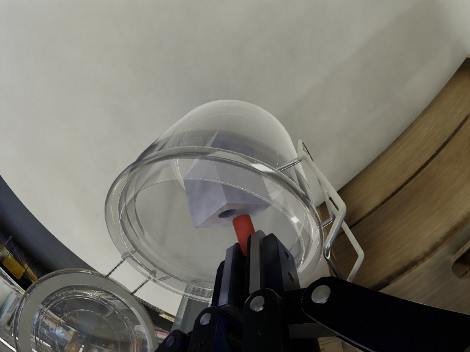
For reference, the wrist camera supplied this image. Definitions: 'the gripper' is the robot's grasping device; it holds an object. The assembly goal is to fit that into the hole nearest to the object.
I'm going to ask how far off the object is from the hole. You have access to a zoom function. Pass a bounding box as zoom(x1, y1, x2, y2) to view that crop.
zoom(180, 180, 280, 280)
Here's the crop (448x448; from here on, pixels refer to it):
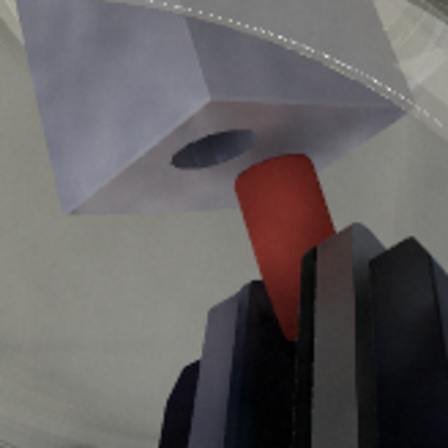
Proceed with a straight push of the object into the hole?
No. Move the object 5.4 mm to the left and 4.9 mm toward the viewer. Then guide it straight in.
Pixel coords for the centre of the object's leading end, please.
(271, 168)
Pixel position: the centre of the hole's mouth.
(214, 150)
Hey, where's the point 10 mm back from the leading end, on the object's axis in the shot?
(299, 250)
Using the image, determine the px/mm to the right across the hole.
9.1
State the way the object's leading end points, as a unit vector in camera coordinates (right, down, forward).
[-0.30, -0.83, 0.48]
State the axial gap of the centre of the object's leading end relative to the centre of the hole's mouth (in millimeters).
2.5
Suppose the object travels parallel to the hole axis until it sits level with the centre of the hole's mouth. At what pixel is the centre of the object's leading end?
(264, 148)
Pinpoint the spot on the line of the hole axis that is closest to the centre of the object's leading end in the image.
(221, 171)
